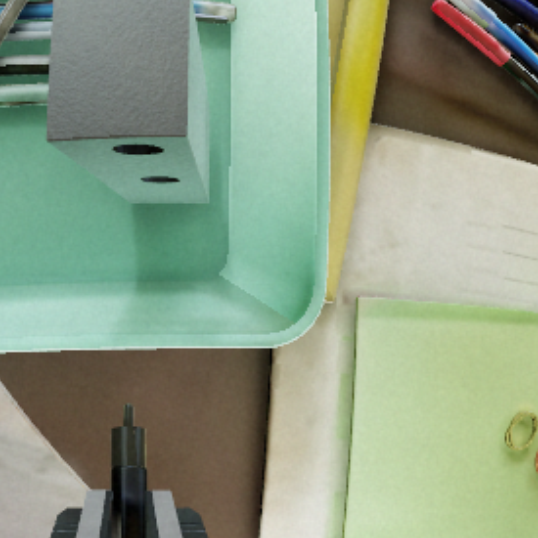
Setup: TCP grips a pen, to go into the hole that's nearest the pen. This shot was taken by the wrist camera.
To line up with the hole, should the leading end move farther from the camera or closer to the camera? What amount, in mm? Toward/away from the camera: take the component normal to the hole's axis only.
Hard to tell from this view: somewhere between 7.0 mm closer and 3.0 mm farther. I'd look again from closer, or from another side.

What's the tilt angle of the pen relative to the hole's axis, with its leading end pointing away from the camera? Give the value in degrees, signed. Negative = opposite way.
24.8

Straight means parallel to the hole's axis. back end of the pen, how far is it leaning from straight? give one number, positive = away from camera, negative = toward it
-24.8°

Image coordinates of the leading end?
(128, 403)

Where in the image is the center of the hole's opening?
(138, 149)

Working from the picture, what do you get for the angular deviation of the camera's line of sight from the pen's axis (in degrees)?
76.9

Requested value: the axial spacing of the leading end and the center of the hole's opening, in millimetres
68.3

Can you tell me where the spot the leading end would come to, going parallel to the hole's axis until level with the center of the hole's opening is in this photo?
(131, 153)

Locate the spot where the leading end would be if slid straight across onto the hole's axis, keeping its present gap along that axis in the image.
(134, 406)

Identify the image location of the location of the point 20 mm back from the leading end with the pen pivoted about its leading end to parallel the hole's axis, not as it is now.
(128, 472)
